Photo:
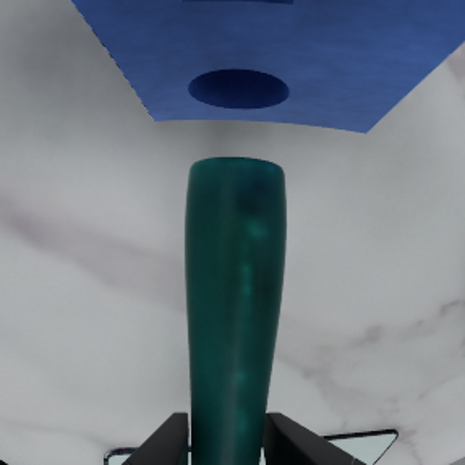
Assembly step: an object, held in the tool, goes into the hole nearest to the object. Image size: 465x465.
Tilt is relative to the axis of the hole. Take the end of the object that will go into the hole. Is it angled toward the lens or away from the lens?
Toward the lens
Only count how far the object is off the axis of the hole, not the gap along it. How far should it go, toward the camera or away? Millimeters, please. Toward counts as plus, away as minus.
-12.2 mm
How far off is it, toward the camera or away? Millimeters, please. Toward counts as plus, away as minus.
+12.2 mm
